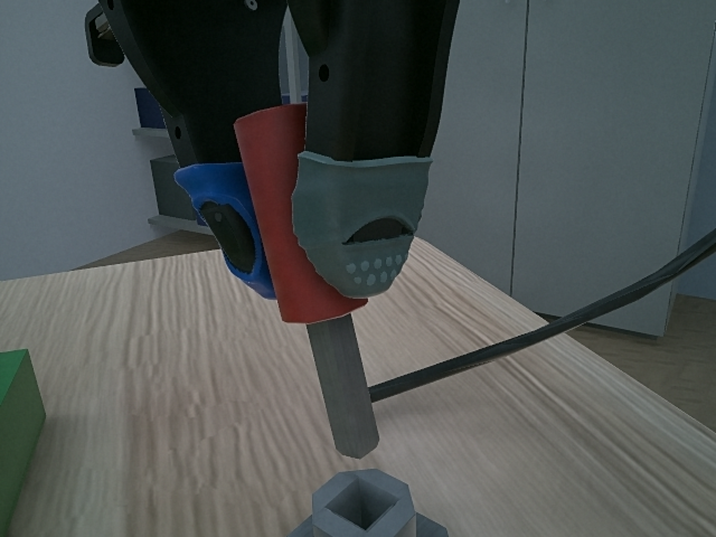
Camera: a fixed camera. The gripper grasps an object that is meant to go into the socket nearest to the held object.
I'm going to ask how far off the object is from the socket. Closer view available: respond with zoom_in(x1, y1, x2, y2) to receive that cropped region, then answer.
zoom_in(250, 257, 530, 537)
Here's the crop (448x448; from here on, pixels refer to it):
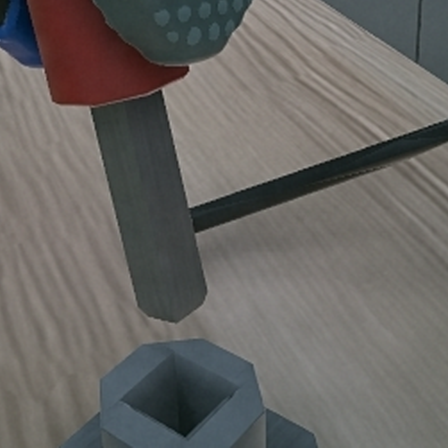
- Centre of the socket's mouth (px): (180, 393)
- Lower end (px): (175, 311)
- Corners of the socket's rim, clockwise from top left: (123, 399), (174, 354), (236, 388), (186, 437)
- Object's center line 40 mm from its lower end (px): (113, 44)
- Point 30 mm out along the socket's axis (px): (172, 222)
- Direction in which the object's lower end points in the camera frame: [0.22, 0.96, 0.15]
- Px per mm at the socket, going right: 6.7
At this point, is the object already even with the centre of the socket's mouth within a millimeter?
No
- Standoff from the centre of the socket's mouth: 14.8 mm
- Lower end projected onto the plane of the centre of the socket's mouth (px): (179, 392)
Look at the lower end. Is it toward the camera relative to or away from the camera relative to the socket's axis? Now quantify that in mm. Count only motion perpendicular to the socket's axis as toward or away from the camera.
Away, 0.3 mm
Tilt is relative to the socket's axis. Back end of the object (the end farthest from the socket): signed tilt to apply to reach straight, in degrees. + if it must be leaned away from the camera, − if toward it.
-12.5°
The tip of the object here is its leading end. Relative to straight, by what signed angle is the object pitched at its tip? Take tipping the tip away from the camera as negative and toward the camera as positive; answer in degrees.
+12.5°
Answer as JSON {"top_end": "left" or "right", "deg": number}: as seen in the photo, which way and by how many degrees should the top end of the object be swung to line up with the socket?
{"top_end": "right", "deg": 9.9}
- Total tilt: 15.9 deg
